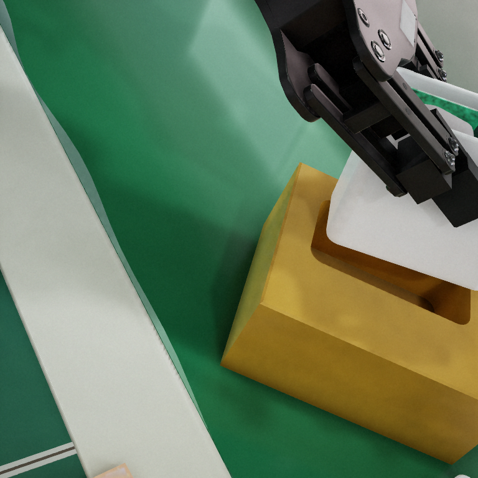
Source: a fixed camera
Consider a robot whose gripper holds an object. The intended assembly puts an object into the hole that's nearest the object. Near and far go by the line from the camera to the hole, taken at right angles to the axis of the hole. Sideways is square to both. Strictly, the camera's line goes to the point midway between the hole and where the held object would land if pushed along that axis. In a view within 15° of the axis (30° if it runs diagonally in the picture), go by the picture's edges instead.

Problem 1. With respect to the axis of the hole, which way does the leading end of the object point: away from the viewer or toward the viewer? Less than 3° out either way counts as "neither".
neither

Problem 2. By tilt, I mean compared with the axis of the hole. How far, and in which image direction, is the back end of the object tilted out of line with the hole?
6.9° to the left

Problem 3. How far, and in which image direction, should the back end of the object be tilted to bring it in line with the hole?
6.9° to the right

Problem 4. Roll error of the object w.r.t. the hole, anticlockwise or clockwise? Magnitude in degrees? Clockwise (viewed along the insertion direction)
Anticlockwise, 1.5°

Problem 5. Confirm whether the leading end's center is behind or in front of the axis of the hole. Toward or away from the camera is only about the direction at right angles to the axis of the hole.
Behind

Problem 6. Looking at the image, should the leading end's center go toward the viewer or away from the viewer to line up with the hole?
Toward

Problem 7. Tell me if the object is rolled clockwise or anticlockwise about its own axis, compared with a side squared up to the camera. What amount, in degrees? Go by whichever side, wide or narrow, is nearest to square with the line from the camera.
Anticlockwise, 17.0°

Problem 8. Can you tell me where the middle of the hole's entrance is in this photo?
(393, 260)

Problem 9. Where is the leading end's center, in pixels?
(405, 241)

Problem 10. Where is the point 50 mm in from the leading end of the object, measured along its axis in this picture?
(469, 130)

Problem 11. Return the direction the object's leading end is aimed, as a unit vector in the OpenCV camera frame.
[-0.27, 0.71, 0.65]

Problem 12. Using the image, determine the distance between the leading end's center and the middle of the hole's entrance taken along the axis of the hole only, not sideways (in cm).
0.7 cm

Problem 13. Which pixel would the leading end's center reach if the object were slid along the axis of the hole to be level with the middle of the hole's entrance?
(395, 253)

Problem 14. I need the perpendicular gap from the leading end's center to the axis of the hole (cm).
0.4 cm
